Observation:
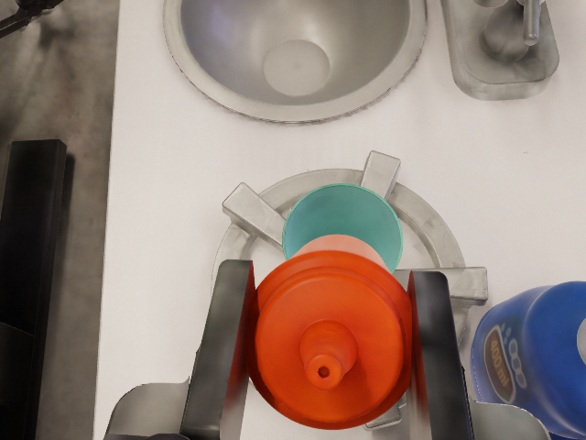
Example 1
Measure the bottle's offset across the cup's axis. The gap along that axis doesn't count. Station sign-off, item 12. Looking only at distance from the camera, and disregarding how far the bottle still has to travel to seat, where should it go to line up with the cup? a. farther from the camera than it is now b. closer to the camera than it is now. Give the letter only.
a
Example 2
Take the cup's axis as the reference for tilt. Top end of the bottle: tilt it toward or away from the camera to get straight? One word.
away
